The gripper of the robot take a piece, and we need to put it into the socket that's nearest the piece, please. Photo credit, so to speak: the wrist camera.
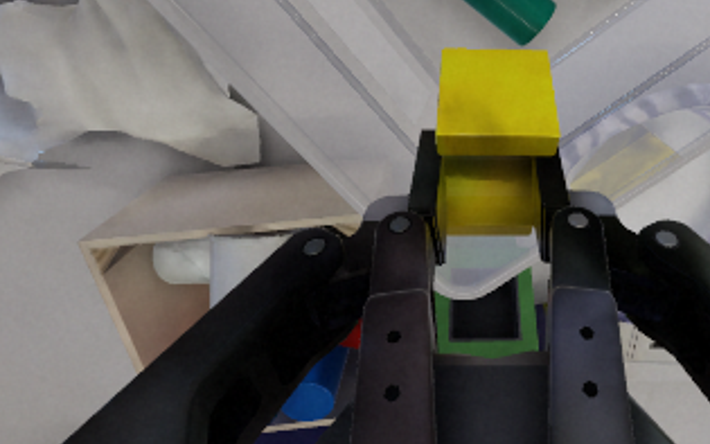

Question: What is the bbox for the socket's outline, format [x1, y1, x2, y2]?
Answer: [451, 270, 519, 338]
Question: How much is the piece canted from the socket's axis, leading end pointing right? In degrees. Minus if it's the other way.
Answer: 0
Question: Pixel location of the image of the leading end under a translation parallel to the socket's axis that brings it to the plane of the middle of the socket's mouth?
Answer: (478, 281)
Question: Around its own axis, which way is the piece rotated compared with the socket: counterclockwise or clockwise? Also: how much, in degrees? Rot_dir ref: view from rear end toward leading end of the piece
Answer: 0°
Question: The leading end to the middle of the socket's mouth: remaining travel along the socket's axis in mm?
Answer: Hard to tell at this size: roughly 70 to 93 mm. A closer look would help.
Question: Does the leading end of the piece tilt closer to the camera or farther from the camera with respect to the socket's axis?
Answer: Farther
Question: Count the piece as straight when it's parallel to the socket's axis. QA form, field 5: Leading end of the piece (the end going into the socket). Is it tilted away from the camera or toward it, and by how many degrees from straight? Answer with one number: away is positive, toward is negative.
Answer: 4°
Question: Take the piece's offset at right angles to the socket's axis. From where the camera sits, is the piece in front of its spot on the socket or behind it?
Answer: behind
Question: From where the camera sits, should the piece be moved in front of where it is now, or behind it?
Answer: in front
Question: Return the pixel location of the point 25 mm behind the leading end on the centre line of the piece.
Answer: (490, 158)
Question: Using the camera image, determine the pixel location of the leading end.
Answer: (486, 196)
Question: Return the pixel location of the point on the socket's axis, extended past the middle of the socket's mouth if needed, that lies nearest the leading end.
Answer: (496, 221)
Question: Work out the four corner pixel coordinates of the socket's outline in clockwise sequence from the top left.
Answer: (453, 270), (514, 270), (519, 337), (451, 338)
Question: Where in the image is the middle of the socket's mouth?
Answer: (484, 302)
